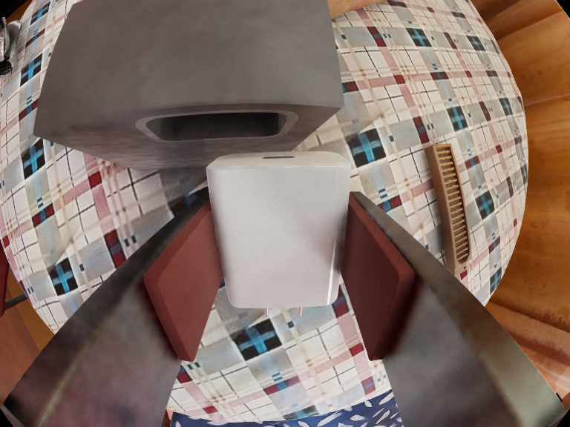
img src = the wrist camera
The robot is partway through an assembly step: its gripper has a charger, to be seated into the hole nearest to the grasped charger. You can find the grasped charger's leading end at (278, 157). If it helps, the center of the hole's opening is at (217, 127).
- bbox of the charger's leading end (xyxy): [206, 150, 350, 168]
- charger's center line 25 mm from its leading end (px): (280, 237)
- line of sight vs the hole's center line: 72°
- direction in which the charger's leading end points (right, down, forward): [-0.02, -0.91, -0.40]
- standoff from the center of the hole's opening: 10.0 mm
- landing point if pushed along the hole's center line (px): (276, 122)
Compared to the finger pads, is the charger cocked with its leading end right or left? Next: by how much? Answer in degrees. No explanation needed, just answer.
0°
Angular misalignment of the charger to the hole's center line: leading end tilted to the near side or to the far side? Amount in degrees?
21° to the near side
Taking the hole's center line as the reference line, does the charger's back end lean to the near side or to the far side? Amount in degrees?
21° to the far side
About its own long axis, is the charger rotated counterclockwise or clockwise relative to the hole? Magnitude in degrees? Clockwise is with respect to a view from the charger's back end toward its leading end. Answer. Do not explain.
11° counterclockwise
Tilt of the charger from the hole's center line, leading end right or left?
left
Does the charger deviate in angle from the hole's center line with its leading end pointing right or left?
left
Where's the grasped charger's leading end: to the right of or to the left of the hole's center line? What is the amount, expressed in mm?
17.0 mm right
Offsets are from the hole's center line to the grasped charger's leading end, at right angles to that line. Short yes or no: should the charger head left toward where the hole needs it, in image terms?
Yes
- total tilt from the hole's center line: 21°
